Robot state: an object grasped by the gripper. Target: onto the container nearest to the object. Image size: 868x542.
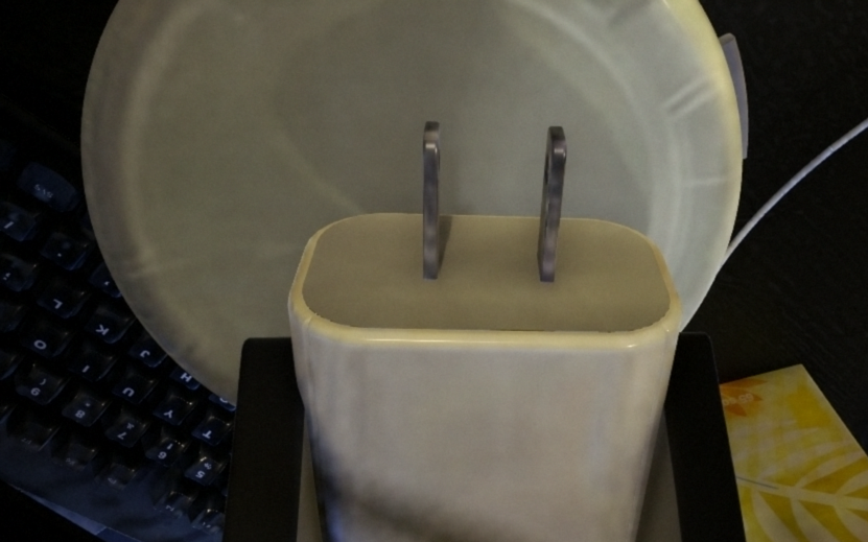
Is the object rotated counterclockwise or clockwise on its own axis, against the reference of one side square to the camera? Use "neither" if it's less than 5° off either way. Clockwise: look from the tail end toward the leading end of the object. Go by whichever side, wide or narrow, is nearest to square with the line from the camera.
neither

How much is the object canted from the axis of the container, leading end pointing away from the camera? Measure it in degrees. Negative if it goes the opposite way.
1

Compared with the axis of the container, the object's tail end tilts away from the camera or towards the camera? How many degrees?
1° towards

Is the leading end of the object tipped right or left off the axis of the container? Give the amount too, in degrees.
5° right

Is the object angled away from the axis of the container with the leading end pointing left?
no

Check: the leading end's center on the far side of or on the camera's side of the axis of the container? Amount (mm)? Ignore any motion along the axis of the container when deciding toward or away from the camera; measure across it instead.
6.0 mm to the far side

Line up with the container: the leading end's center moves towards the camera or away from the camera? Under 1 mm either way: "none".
towards

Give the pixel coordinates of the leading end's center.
(482, 348)

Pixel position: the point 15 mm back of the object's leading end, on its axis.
(483, 418)

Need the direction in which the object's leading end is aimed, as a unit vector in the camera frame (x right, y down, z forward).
[-0.06, -0.56, 0.82]

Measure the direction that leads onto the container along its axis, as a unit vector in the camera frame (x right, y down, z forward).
[-0.15, -0.57, 0.81]

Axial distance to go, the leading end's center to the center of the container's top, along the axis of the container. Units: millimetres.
28.1 mm
